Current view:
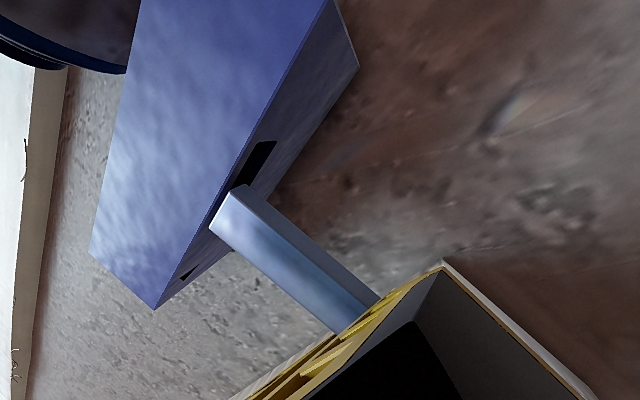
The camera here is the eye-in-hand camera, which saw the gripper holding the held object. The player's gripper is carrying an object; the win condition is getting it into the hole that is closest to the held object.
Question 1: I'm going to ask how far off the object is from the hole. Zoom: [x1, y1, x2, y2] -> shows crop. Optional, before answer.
[120, 30, 430, 340]
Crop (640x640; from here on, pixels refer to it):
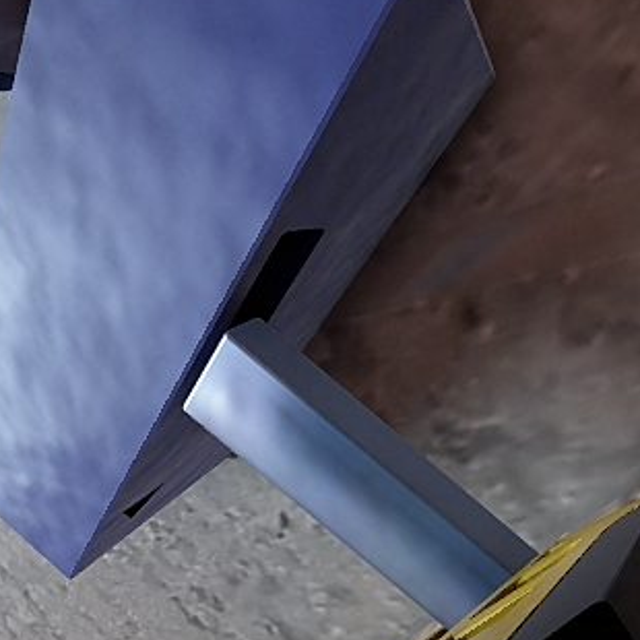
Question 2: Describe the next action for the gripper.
Move the object 13 mm up in the image and 3 mm closer to the camera. Then guide it straight in.
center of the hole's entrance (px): (272, 286)
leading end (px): (218, 361)
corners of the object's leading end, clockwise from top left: (223, 329), (259, 313), (214, 387), (178, 409)
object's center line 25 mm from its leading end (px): (347, 469)
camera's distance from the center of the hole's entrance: 6.6 cm
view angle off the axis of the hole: 70.0°
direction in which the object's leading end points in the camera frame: [-0.76, -0.65, -0.02]
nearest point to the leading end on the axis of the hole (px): (278, 291)
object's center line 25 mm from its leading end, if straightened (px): (345, 473)
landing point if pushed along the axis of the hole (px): (212, 356)
